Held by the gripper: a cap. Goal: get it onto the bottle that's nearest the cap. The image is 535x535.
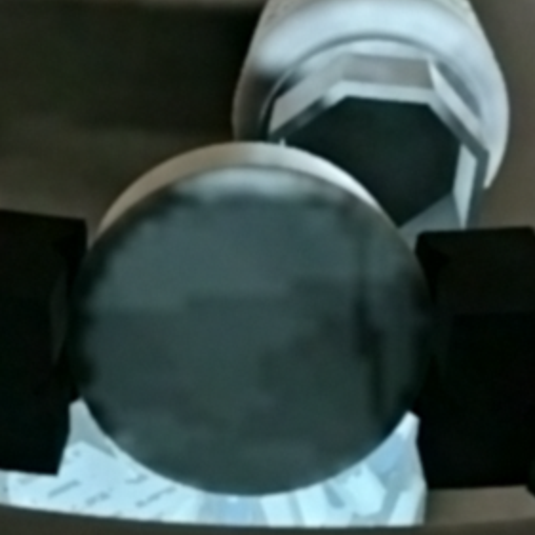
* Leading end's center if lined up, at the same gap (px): (376, 245)

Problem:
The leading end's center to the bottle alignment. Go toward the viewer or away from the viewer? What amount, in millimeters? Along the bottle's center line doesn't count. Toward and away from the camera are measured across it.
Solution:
6 mm toward

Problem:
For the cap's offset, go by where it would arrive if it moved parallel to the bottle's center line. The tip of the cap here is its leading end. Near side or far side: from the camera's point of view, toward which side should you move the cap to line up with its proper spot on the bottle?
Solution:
Near side
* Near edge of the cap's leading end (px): (253, 142)
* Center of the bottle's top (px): (373, 187)

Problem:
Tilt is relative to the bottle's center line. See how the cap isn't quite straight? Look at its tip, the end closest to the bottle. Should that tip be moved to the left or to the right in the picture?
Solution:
Right

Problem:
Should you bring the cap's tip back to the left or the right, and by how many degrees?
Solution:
The right, 7°
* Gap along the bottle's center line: 13 mm
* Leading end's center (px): (245, 294)

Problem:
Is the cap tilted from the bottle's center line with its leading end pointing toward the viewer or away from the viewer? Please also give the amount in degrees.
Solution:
14° away

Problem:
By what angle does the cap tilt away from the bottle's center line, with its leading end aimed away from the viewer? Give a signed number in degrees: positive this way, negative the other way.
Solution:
14
